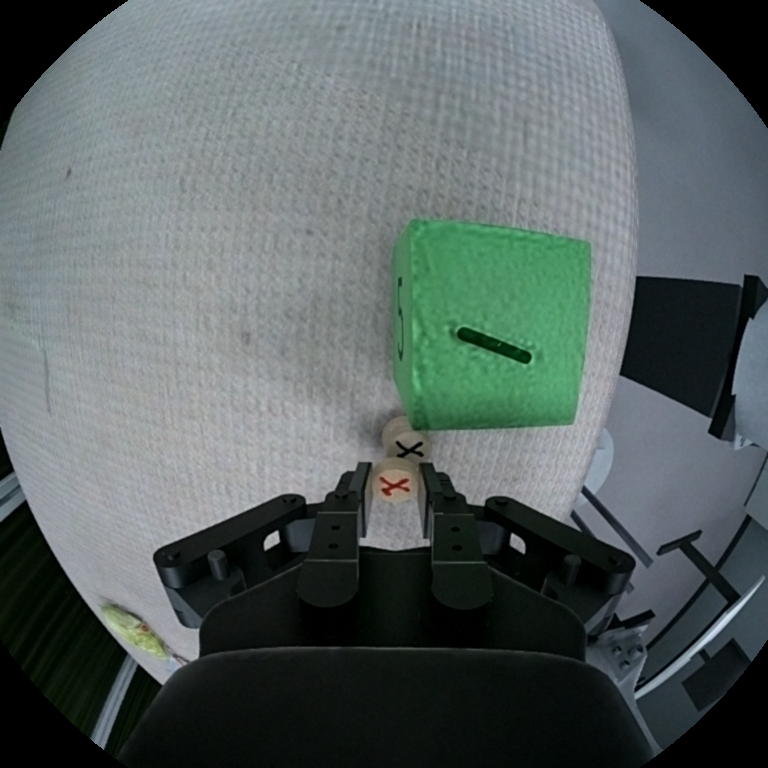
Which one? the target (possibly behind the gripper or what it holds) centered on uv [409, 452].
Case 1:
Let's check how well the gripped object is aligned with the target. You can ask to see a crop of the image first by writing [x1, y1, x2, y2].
[310, 390, 440, 520]
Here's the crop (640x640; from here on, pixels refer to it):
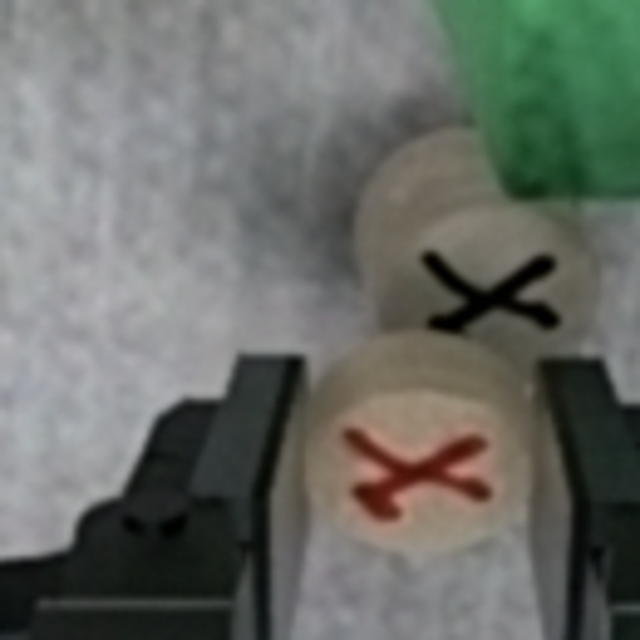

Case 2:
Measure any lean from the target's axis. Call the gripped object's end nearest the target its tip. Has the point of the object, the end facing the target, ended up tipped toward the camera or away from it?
Toward the camera

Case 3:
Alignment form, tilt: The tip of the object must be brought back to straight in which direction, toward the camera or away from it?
The tip must be brought back 7° away from the camera.

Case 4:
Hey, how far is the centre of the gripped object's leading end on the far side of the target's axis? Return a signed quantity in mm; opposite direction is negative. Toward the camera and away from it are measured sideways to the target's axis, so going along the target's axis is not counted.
9.1

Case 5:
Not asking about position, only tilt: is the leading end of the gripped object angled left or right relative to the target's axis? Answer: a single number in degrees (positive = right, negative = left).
6

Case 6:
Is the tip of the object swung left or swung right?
It's swung right.
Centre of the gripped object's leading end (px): [420, 413]
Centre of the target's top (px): [490, 306]
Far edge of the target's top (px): [506, 398]
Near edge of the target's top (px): [474, 207]
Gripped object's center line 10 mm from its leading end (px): [419, 477]
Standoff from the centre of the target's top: 3.7 mm
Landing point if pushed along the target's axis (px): [417, 394]
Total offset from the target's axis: 13.0 mm
